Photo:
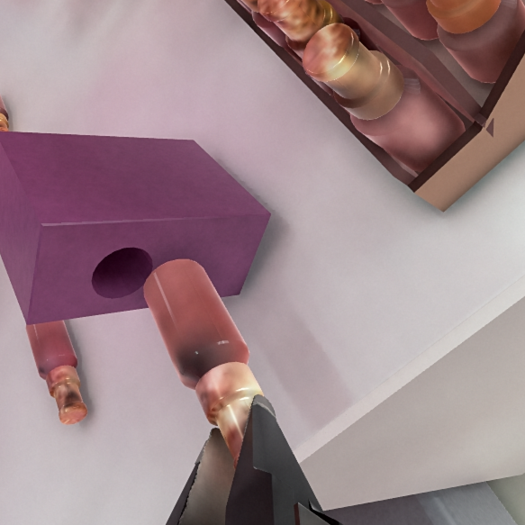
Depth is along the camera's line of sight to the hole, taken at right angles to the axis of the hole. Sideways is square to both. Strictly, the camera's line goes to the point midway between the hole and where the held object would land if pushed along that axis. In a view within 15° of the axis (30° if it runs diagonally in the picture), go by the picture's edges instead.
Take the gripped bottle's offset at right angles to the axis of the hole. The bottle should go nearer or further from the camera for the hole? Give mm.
Further, 1.9 mm.
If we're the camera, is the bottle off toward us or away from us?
toward us
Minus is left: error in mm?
11.3 mm
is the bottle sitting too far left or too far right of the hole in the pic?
too far right
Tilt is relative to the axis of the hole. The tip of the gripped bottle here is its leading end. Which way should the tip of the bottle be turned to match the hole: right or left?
Left
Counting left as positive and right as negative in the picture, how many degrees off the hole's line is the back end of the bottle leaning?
7°
